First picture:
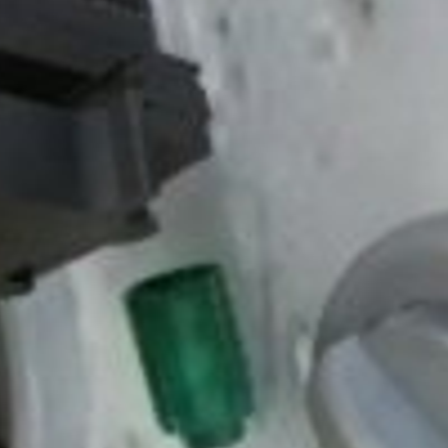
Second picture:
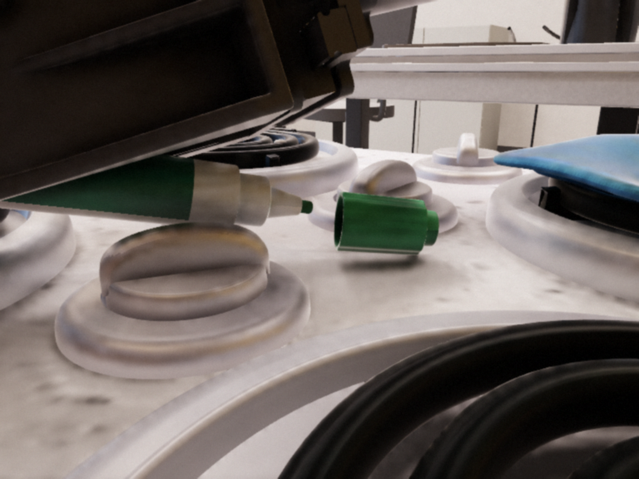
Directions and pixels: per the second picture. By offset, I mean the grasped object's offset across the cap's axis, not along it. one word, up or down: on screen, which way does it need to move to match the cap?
down

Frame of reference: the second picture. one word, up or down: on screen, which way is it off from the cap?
up

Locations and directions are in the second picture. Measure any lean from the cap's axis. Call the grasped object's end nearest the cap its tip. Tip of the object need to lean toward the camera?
Yes

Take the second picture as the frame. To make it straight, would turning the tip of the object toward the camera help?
Yes

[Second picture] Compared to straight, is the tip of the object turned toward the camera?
No

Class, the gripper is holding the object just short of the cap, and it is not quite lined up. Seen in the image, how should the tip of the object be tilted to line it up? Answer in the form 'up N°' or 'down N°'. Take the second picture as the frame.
up 2.0°

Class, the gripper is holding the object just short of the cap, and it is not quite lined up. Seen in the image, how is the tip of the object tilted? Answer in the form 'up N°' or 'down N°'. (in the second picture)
down 2.0°

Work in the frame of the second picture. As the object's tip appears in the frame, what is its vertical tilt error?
Tip tilted down
